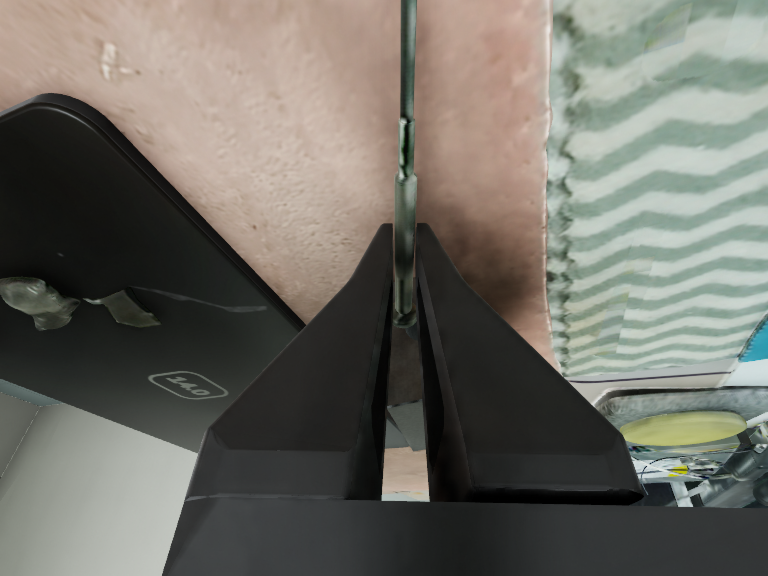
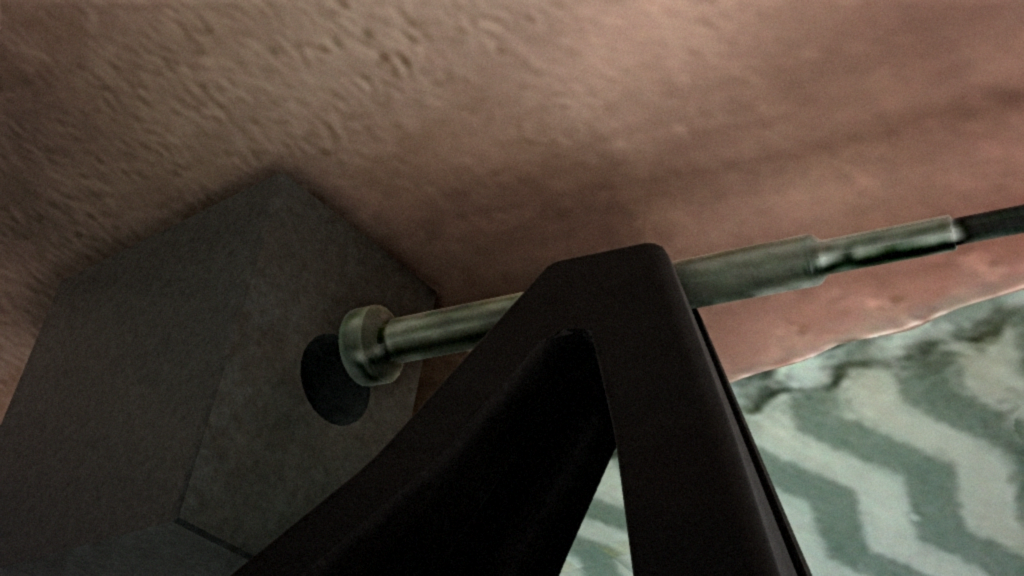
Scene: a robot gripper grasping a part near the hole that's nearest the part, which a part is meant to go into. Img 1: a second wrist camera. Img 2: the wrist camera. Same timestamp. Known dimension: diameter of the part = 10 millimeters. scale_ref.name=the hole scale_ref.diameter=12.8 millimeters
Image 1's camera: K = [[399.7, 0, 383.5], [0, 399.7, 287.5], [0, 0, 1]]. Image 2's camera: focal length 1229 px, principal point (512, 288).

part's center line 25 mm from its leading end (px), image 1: (404, 271)
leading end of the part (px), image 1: (403, 317)
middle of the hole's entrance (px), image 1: (422, 325)
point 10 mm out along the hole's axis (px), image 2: (388, 361)
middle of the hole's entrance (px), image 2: (336, 379)
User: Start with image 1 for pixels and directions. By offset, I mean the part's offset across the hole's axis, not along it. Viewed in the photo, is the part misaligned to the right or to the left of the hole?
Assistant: Left
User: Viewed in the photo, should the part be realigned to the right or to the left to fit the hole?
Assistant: Right
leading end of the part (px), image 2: (356, 348)
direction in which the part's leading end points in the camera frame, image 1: [0.03, 0.64, 0.77]
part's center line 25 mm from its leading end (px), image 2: (530, 314)
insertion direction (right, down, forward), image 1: [0.22, 0.59, 0.78]
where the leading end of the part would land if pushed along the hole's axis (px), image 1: (408, 331)
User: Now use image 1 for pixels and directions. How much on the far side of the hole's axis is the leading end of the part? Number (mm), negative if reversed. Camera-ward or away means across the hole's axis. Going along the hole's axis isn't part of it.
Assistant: -0.6
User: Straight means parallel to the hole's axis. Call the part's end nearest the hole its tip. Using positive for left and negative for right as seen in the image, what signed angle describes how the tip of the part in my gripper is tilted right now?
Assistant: 11.5°
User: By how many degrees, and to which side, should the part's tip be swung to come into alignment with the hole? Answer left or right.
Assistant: 11.5 degrees, right
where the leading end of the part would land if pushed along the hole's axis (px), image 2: (304, 366)
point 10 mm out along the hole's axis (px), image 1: (417, 311)
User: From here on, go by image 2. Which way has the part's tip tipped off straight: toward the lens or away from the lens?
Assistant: Toward the lens, by 9.2°.
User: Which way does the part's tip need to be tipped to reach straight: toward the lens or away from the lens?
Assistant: Away from the lens, by 9.2°.
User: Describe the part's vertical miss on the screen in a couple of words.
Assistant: Too far up
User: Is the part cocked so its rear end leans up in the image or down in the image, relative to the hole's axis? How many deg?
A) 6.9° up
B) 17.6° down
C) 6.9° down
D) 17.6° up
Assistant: C
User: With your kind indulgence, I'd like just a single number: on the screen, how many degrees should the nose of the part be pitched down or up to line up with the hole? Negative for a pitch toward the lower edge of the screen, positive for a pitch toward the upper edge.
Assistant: -6.9°
